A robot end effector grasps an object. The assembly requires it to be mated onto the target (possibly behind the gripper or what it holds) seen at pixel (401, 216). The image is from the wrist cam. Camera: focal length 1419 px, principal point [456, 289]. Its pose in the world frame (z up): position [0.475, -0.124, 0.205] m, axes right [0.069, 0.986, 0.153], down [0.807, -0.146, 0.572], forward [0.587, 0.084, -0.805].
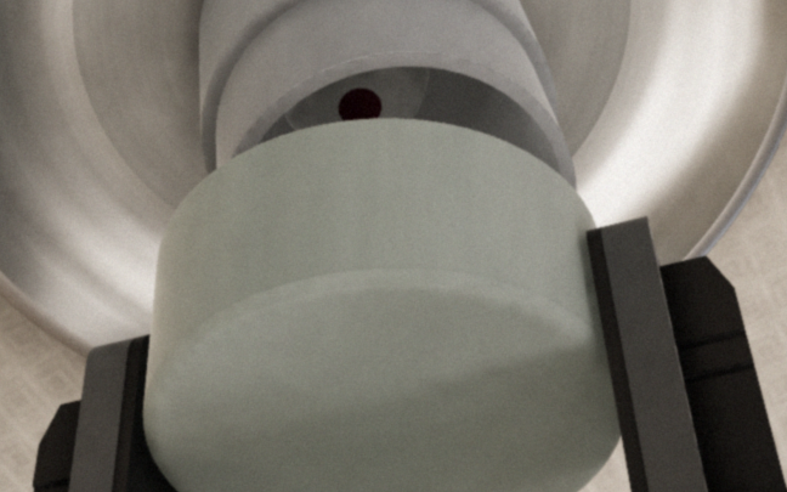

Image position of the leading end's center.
[382, 279]
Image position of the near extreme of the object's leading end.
[338, 119]
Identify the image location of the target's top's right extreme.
[577, 179]
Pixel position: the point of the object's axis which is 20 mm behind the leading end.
[388, 420]
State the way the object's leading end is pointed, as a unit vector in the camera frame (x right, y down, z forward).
[-0.07, -0.76, 0.64]
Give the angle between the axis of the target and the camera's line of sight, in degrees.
33°
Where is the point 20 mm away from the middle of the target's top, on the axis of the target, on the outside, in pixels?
[422, 309]
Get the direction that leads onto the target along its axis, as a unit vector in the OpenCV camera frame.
[-0.15, -0.57, 0.81]
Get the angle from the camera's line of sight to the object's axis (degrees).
49°
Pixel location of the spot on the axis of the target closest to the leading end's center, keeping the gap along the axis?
[415, 278]
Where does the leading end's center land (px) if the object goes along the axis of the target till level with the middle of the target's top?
[369, 217]
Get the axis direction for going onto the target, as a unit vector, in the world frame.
[0.00, 0.00, -1.00]
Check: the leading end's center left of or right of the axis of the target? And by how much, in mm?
Left, 4 mm
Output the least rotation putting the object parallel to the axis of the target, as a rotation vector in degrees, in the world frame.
[-6, -14, 0]
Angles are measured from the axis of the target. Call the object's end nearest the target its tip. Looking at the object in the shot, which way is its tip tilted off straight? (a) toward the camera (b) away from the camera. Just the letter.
a
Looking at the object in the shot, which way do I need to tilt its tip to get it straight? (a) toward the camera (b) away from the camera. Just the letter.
b
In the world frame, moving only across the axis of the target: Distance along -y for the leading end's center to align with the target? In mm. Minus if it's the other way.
-4
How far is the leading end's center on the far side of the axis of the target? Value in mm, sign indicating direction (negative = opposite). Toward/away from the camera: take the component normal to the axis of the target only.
-1
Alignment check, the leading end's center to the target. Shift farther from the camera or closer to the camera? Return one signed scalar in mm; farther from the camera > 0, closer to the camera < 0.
+1
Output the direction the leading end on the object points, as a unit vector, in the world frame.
[-0.24, 0.10, -0.96]
